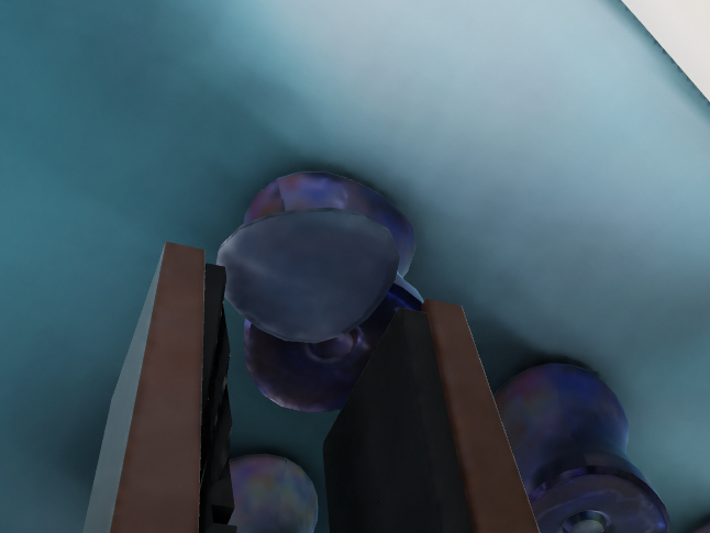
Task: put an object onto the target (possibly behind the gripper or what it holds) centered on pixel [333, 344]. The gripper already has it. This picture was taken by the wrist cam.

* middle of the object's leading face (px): (307, 271)
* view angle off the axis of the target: 41°
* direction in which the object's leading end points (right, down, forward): [-0.03, -0.63, 0.78]
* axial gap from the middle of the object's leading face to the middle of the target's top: 2.0 mm
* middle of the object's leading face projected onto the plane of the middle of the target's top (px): (306, 260)
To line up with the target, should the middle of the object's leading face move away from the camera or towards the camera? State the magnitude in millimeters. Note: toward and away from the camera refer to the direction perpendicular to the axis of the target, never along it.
away, 12.7 mm
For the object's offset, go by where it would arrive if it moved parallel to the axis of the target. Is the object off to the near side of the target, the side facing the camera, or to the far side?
near
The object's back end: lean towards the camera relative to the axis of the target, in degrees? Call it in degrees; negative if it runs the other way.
-7
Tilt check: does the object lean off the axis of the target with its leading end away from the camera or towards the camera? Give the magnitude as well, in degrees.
towards, 7°
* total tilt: 7°
